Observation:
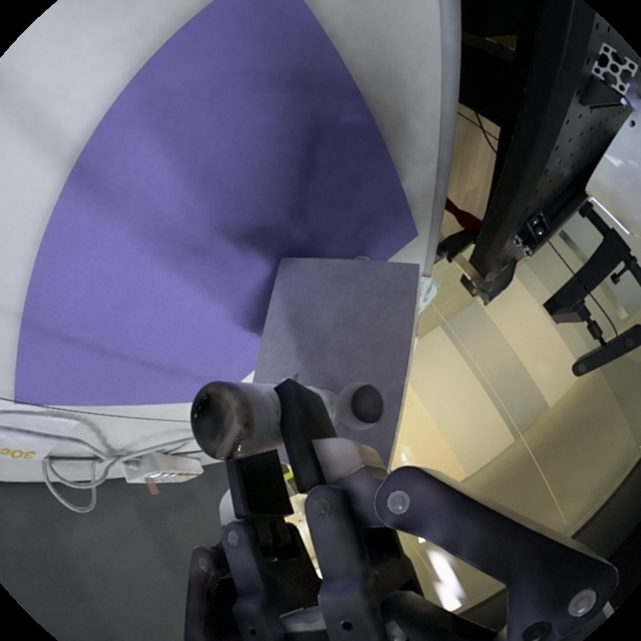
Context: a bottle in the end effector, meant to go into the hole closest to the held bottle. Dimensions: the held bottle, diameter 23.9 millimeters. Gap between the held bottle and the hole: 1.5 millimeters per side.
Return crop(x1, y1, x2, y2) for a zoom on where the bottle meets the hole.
crop(180, 250, 460, 530)
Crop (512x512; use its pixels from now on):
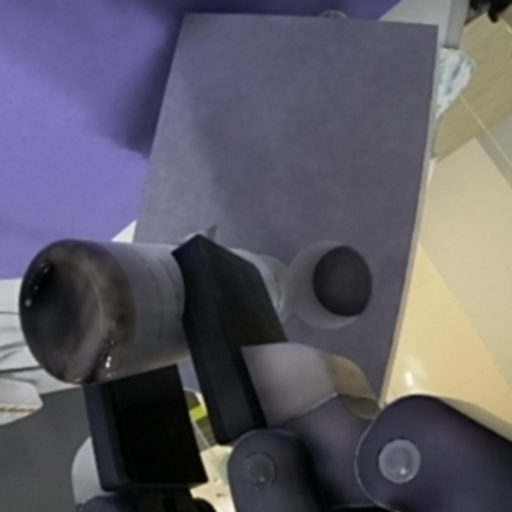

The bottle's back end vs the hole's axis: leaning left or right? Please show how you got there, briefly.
Leading end at [262, 291]
50 mm back along its center line: [161, 304]
If it were straight, that would be at [179, 301]
The difference has a component of 19.0 px left
At about 4.5 px/mm, that's 19.0 / 4.5 = 4.2 mm
Its back end leans asin(4.2 / 50) = 5° that way, so its leading end points right
Answer: Left

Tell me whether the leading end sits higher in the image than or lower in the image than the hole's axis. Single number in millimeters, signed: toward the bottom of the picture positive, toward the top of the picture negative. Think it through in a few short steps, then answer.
Leading end at [262, 291], hole at [327, 284]
Gap along the axis ≈ 15.3 mm
Pushed straight in, it lands at [278, 289]
Its miss has a component of 4.6 px toward the bottom of the picture
Scale that way ≈ 3.24 px/mm
Offset = 4.6 / 3.24 = 1.4 mm
Answer: +1.4

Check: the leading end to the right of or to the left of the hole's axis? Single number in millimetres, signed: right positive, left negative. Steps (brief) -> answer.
Leading end at [262, 291], hole at [327, 284]
Gap along the axis ≈ 15.3 mm
Pushed straight in, it lands at [278, 289]
Its miss has a component of 48.9 px left
Scale that way ≈ 3.18 px/mm
Offset = 48.9 / 3.18 = 15.4 mm
Answer: -15.4

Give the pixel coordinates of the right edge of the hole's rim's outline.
[372, 283]

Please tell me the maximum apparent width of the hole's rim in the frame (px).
88 px

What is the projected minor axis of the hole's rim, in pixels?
87 px

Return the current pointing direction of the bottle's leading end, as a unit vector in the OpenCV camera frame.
[0.41, 0.23, 0.88]

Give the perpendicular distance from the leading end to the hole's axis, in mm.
15.4 mm
